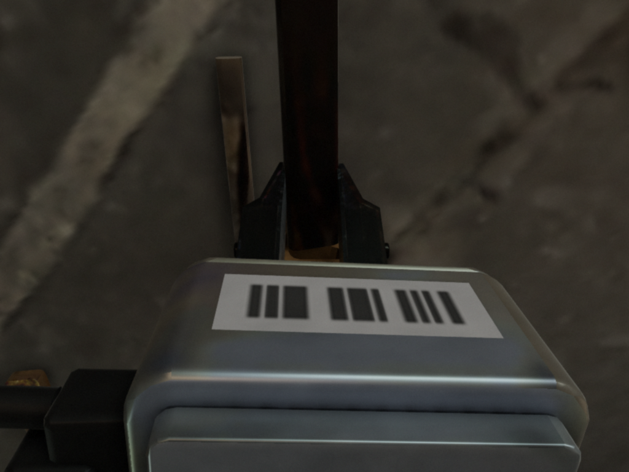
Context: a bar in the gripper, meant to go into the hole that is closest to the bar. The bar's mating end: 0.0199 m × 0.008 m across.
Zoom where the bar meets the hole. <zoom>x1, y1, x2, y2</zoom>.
<zoom>210, 10, 480, 280</zoom>
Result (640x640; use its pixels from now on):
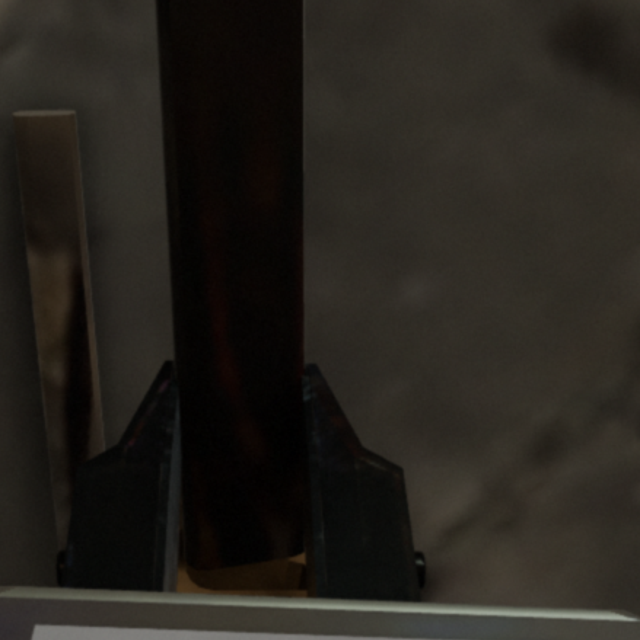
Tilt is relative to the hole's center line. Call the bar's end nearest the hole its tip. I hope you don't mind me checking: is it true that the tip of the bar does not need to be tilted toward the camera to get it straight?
No
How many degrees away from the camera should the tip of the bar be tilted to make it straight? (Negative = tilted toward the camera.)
-3°
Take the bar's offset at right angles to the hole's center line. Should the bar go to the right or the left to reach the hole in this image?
The right
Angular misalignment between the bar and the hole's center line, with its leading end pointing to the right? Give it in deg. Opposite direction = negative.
10
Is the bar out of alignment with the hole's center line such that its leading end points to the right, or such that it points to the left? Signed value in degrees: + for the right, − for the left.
10
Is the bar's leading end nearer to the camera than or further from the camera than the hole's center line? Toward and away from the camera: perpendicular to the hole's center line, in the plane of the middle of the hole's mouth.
Further
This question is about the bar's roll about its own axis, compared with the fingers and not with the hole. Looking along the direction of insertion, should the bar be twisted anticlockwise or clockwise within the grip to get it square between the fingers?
clockwise
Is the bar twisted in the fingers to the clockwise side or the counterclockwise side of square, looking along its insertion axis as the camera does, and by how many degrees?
the counterclockwise side, 17 degrees
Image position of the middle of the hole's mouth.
(252,575)
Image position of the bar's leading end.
(245,552)
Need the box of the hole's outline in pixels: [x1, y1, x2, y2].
[185, 560, 318, 590]
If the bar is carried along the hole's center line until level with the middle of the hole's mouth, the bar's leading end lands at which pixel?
(242,567)
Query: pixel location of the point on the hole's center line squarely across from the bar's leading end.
(255,560)
